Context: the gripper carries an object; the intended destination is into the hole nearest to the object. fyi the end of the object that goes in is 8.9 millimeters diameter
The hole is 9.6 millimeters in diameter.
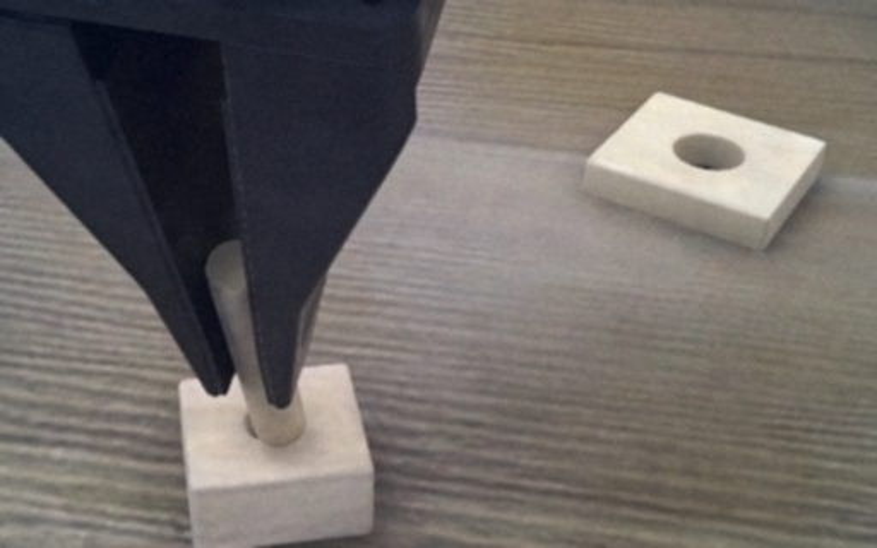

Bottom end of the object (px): (280, 425)
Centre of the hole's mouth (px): (273, 420)
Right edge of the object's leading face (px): (307, 422)
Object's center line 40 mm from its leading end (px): (244, 296)
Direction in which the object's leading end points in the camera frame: [0.04, 0.56, 0.83]
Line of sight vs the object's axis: 29 deg
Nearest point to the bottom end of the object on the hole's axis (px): (273, 409)
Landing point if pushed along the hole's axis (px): (281, 436)

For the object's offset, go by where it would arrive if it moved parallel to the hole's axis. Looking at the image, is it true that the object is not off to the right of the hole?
No

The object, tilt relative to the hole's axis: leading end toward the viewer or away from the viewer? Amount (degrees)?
Away, 20 deg

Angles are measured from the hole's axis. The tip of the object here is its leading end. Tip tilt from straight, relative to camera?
20° away from the camera.

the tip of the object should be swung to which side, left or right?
left

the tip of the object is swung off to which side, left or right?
right

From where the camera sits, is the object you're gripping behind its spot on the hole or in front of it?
In front

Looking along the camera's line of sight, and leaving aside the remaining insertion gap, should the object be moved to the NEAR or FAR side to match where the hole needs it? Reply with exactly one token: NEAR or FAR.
FAR
